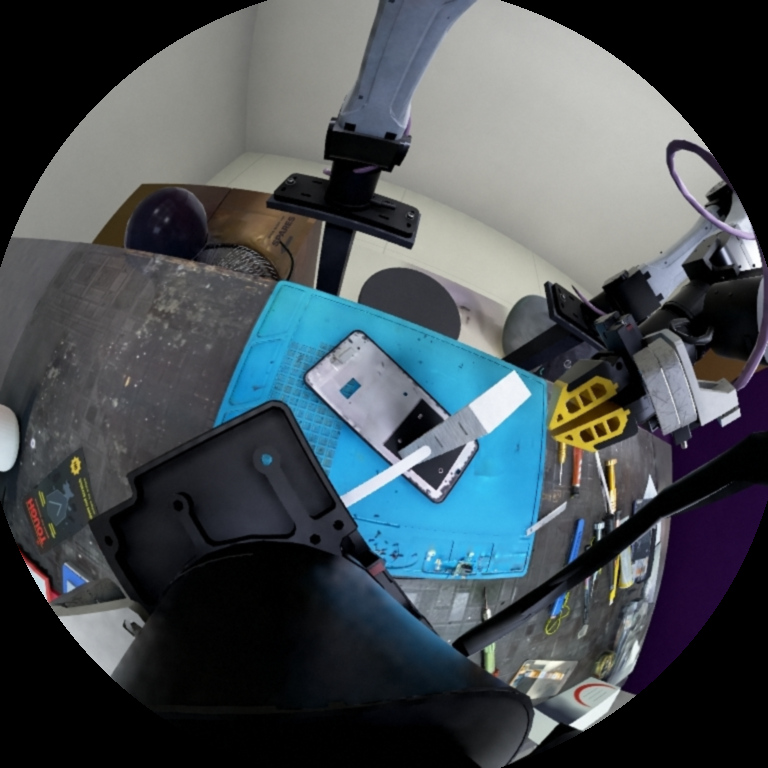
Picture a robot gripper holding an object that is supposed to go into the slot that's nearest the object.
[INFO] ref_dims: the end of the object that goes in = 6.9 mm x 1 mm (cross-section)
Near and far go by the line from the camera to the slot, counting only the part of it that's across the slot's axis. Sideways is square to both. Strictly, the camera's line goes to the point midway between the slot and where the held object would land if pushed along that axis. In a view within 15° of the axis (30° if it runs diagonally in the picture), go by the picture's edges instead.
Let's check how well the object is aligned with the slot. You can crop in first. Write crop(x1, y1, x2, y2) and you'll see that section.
crop(350, 400, 450, 500)
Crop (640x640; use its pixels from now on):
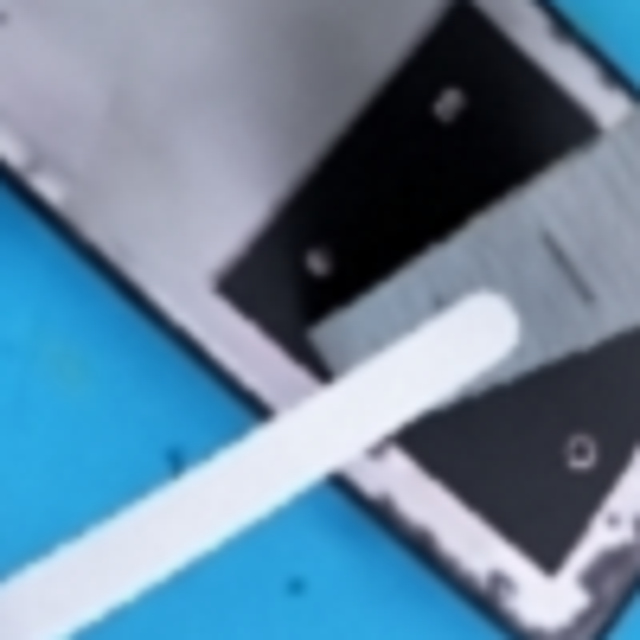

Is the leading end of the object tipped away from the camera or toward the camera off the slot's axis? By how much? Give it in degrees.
toward, 3 degrees

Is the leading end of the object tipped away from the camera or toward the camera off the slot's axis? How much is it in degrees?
toward, 3 degrees

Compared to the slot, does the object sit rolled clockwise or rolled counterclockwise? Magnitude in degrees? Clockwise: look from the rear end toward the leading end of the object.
Unclear from this view: somewhere between 39 degrees clockwise and 3 degrees counterclockwise. I'd look again from closer, or from another side.

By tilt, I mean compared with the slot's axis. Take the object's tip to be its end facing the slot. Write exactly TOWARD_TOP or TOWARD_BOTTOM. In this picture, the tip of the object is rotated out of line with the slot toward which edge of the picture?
TOWARD_BOTTOM

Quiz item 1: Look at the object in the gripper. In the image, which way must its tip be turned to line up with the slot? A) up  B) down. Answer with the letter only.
A

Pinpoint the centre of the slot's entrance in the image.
(566, 266)

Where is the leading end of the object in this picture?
(511, 309)

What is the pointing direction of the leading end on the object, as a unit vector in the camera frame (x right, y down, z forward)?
[0.83, -0.44, 0.34]

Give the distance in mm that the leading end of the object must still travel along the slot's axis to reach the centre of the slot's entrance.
5.6 mm

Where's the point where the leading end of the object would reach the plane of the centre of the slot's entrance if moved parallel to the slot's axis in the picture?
(554, 277)

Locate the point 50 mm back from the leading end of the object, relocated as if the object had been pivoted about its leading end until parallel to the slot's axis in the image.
(66, 610)
